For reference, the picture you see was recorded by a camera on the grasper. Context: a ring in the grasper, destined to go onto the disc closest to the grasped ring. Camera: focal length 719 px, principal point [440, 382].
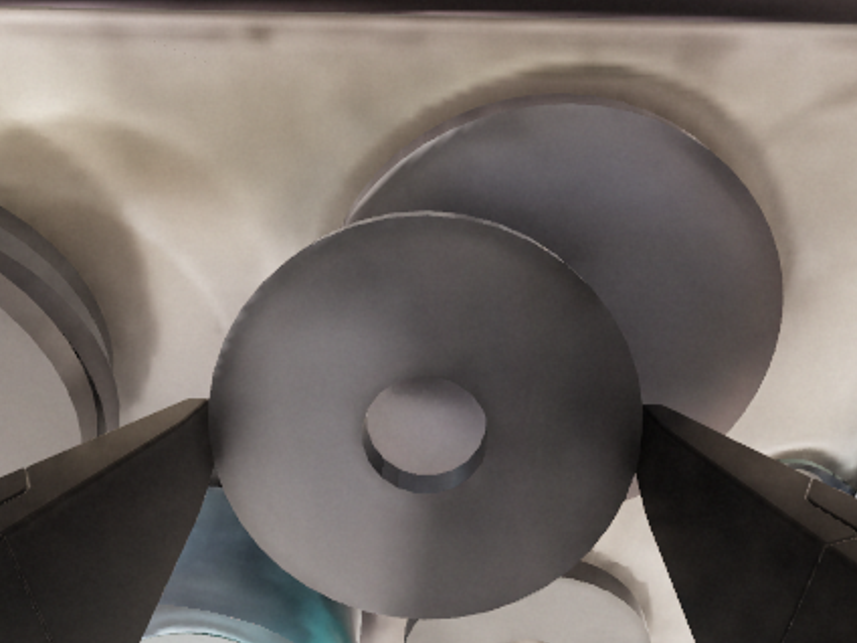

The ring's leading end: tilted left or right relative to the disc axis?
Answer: left
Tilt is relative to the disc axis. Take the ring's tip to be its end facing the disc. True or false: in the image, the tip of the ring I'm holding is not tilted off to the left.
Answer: False
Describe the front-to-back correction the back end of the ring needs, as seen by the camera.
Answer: Leaning away from the camera
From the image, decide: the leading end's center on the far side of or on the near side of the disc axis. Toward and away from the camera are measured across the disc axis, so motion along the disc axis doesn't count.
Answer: near side
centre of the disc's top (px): [545, 346]
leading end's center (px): [426, 420]
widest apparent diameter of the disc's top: 473 px
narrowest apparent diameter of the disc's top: 406 px
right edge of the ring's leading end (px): [632, 399]
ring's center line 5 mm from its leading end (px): [425, 430]
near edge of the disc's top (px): [534, 104]
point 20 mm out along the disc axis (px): [557, 396]
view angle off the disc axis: 30°
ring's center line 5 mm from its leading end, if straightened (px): [425, 436]
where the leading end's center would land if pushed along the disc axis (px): [430, 341]
